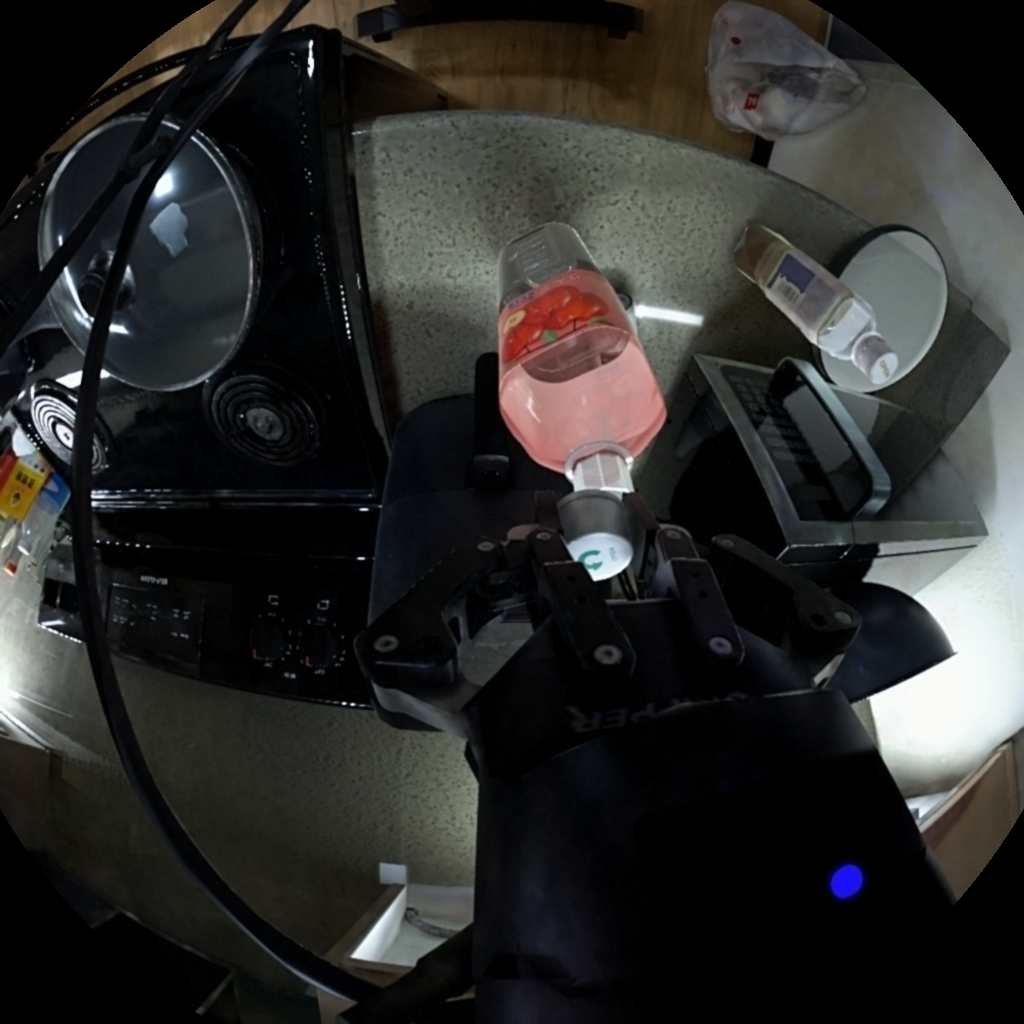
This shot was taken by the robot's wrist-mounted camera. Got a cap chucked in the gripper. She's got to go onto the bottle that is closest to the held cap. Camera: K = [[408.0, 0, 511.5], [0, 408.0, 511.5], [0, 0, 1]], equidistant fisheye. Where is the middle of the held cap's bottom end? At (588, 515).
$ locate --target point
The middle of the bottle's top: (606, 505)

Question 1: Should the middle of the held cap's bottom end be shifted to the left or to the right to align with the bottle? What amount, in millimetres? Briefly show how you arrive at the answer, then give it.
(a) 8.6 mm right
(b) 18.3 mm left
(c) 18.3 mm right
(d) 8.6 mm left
Leading end at (588, 515), bottle at (606, 505)
Gap along the axis ≈ 5.9 mm
Pushed straight on, it lands at (586, 504)
Its miss has a component of 19.8 px to the left
Scale that way ≈ 2.3 px/mm
Offset = 19.8 / 2.3 = 8.6 mm
So: a

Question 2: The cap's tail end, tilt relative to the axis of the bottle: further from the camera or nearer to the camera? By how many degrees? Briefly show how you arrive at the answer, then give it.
If it were straight, the cap would be seen about 56° from end-on
It's seen about 47° from end-on
Its tail end leans 56 - 47 = 9° nearer to the camera, so its leading end points further from the camera
So: 9° nearer

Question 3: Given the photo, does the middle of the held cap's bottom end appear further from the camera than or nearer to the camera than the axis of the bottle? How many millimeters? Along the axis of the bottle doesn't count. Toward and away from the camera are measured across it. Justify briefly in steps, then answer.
Leading end at (588, 515), bottle at (606, 505)
Gap along the axis ≈ 5.9 mm
Pushed straight on, it lands at (586, 504)
Its miss has a component of 4.9 px nearer to the camera
Scale that way ≈ 1.34 px/mm
Offset = 4.9 / 1.34 = 3.7 mm
So: 3.7 mm nearer
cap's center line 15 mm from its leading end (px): (593, 542)
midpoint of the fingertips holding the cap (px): (585, 512)
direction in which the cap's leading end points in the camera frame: [0.00, -0.71, 0.71]
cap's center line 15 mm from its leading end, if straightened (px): (592, 546)
